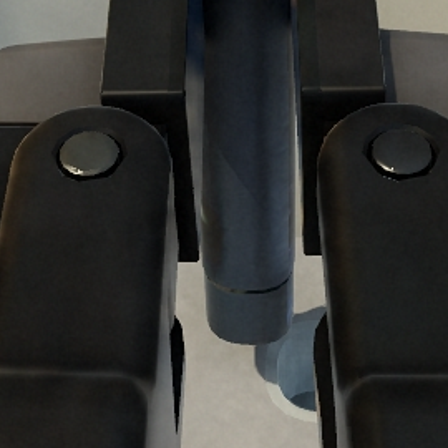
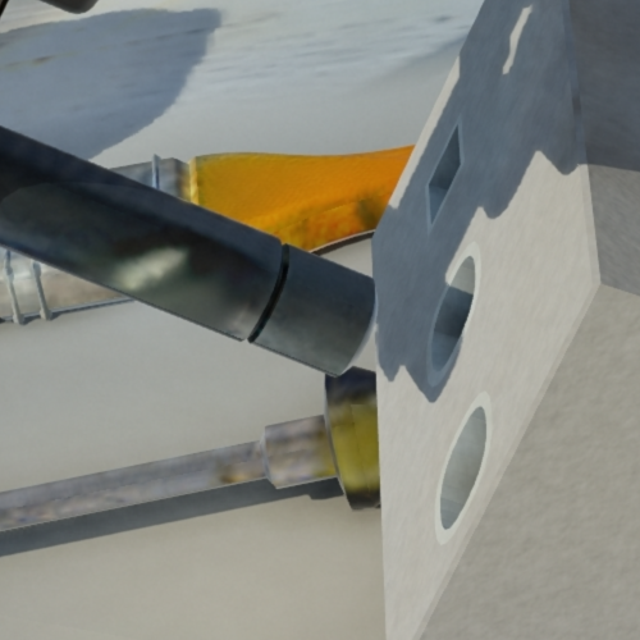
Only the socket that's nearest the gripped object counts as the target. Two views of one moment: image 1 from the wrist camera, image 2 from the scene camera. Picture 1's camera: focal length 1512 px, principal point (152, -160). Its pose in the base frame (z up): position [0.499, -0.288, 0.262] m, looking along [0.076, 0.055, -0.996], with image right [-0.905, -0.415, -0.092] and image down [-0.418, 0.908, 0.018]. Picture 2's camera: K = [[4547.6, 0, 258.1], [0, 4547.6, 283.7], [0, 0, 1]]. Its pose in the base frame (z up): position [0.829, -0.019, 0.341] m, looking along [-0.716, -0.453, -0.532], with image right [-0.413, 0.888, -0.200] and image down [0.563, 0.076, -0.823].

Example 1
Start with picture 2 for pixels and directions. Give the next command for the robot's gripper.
Tilt the gripped object's tail end 3.9 degrees down in the image, pivoting on its leading end. Move the gripped object 4.7 mm up in the image and 8.3 mm away from the camera. Then slide it straight in.
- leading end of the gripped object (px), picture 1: (249, 312)
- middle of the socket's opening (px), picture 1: (326, 370)
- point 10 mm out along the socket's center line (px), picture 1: (327, 318)
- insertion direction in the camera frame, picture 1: [0.06, 0.83, 0.55]
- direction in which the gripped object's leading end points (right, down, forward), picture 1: [0.05, 0.79, 0.61]
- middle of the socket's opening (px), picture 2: (453, 314)
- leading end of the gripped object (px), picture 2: (361, 330)
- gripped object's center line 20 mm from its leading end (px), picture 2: (192, 263)
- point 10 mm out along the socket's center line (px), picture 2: (368, 286)
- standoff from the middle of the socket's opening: 11.1 mm
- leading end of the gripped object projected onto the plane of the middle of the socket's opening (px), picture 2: (457, 361)
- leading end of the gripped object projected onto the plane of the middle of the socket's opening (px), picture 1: (251, 369)
